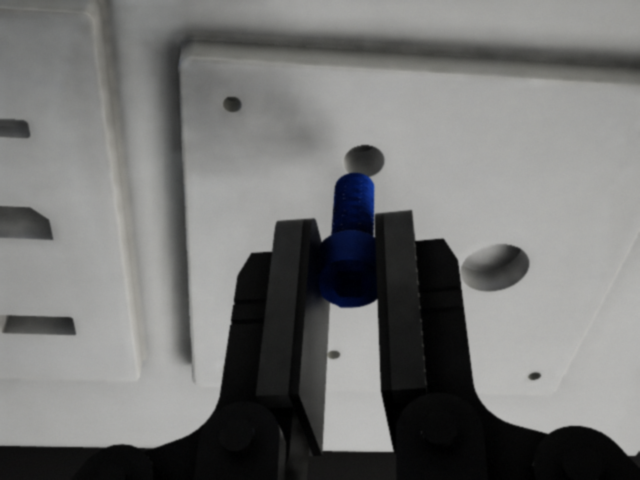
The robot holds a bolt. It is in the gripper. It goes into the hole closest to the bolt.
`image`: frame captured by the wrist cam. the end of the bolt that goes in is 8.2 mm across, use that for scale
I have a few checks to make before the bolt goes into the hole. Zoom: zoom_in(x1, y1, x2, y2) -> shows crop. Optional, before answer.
zoom_in(260, 90, 470, 300)
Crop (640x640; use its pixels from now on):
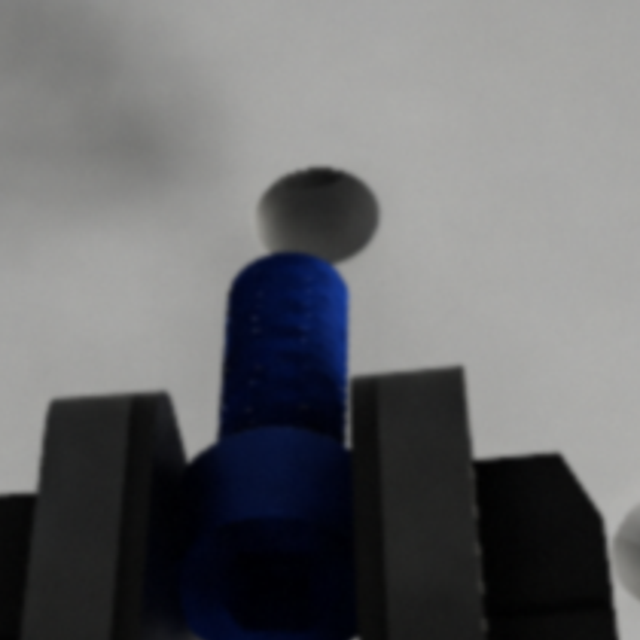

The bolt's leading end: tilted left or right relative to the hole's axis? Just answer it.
right

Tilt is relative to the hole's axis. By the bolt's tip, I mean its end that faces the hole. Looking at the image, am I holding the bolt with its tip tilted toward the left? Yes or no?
No

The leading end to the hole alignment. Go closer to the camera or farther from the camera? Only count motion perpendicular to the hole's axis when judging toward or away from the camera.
farther

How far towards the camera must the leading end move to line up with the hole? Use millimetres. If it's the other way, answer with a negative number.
-2.1

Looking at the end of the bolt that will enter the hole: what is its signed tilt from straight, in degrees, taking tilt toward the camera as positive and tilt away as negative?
-2.3°

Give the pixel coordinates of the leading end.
[288, 297]

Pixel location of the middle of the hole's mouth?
[316, 219]

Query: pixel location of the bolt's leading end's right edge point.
[348, 293]

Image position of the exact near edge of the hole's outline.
[311, 170]

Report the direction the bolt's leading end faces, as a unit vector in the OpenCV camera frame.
[0.06, -0.67, 0.74]

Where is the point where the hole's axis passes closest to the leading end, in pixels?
[328, 316]

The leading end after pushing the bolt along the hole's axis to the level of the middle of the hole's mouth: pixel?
[278, 200]
